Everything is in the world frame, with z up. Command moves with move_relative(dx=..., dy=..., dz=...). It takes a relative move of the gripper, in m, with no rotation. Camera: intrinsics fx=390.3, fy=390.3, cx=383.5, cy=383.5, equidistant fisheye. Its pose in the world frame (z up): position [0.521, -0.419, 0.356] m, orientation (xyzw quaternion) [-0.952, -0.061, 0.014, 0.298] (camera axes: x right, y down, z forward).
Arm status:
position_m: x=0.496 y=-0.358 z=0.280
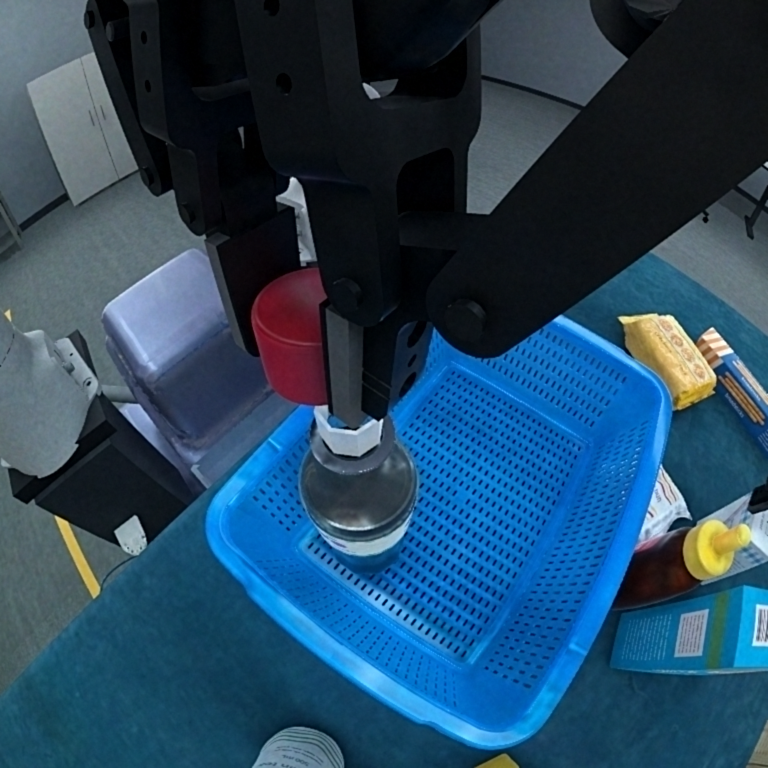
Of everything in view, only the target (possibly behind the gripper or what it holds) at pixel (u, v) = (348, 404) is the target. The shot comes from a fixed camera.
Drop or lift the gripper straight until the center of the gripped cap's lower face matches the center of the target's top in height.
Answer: move_relative(dx=0.000, dy=0.000, dz=-0.032)
